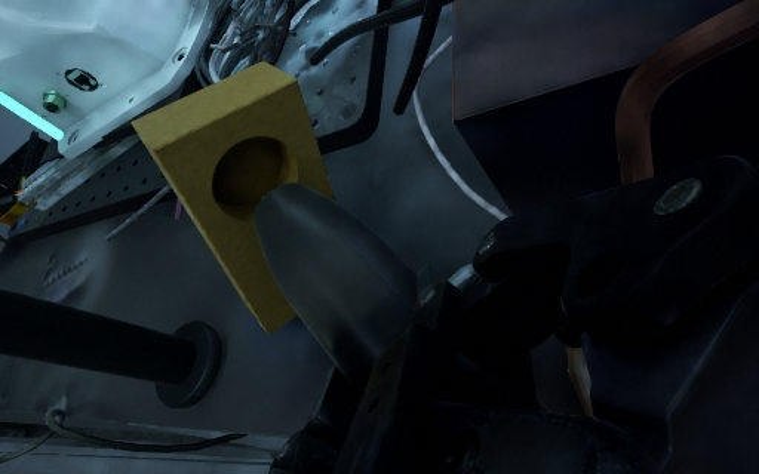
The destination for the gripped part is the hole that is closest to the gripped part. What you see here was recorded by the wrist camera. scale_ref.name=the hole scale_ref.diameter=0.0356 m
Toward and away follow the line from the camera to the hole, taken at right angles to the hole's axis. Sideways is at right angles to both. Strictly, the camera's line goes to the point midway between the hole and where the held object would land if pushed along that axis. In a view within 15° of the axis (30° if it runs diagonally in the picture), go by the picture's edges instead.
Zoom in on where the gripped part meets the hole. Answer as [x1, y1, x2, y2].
[170, 110, 460, 400]
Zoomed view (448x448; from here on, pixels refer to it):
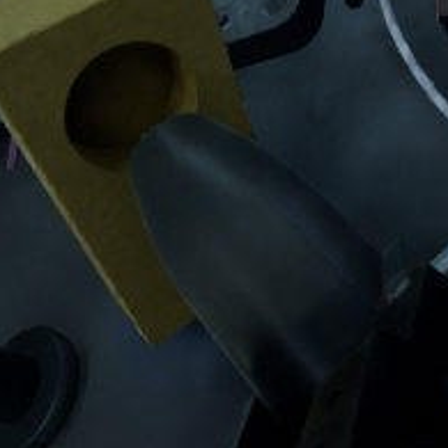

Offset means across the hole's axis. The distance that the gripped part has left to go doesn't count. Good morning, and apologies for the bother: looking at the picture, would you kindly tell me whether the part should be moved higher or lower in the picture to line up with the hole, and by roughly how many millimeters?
Higher, by 1.4 mm

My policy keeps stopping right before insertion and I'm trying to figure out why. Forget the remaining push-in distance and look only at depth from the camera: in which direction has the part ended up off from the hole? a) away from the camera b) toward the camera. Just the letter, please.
a

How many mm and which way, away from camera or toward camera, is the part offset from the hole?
7.7 mm away from the camera.

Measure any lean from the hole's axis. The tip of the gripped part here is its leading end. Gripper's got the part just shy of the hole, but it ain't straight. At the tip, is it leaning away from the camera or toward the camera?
Toward

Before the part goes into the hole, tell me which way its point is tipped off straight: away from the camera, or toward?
Toward
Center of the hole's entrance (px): (134, 109)
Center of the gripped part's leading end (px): (170, 150)
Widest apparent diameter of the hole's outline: 142 px
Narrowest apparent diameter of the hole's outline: 121 px
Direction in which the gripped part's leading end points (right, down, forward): [-0.63, -0.65, 0.44]
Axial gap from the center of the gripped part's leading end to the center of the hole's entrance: 11.9 mm
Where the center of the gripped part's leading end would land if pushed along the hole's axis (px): (149, 130)
